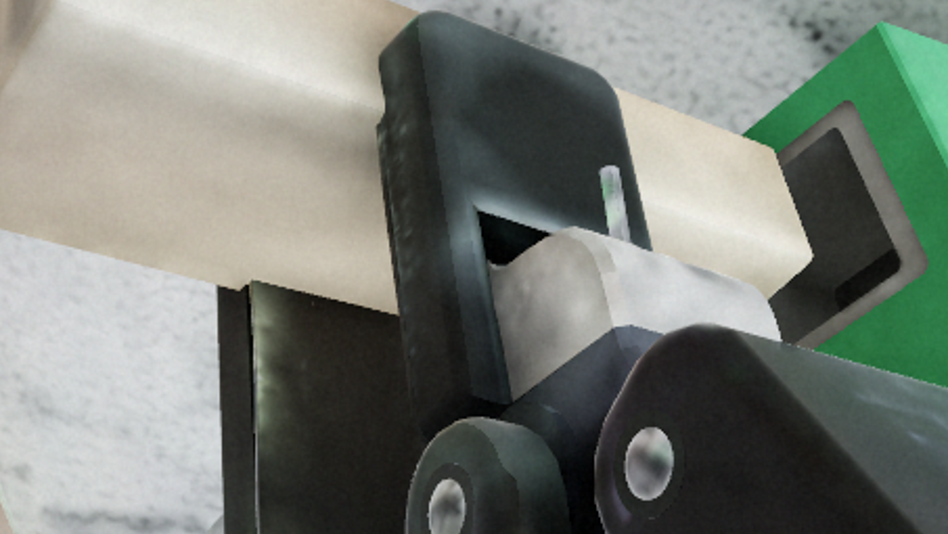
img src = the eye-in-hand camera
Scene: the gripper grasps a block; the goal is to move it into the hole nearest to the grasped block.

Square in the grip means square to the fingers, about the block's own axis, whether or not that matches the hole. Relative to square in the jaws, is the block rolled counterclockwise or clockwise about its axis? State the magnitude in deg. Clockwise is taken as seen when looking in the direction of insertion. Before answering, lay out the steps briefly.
Across its leading end, its midline runs from (641, 343) to (796, 201)
Square in the fingers, that would run from (638, 334) to (799, 210)
So it's rolled about 5° counterclockwise
Answer: 5° counterclockwise
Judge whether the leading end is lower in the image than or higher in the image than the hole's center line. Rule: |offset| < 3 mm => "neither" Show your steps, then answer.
Leading end at (715, 274), hole at (773, 265)
Gap along the axis ≈ 8.0 mm
Pushed straight in, it lands at (765, 282)
Its miss has a component of 18.8 px down in the image
Scale that way ≈ 9.55 px/mm
Offset = 18.8 / 9.55 = 2.0 mm
Answer: neither
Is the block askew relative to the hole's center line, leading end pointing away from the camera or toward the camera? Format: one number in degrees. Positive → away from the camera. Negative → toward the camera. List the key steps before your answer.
Leading end at (715, 274)
50 mm back along its center line: (281, 136)
If it were straight, that would be at (310, 210)
The difference has a component of 50.5 px away from the camera
At about 6.73 px/mm, that's 50.5 / 6.73 = 7.5 mm
Its tail end leans asin(7.5 / 50) = 9° that way, so its leading end points toward the camera
Answer: -9
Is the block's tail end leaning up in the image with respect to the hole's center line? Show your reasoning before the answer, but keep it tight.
Leading end at (715, 274)
50 mm back along its center line: (281, 136)
If it were straight, that would be at (310, 210)
The difference has a component of 68.9 px up in the image
At about 12.07 px/mm, that's 68.9 / 12.07 = 5.7 mm
Its tail end leans asin(5.7 / 50) = 7° that way, so its leading end points down in the image
Answer: Yes
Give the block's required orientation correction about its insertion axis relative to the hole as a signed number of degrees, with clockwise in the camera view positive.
4°
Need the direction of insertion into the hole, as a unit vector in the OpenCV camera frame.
[0.72, 0.16, 0.67]
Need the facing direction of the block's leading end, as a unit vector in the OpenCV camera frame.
[0.79, 0.28, 0.54]
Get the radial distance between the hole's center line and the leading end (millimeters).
2.1
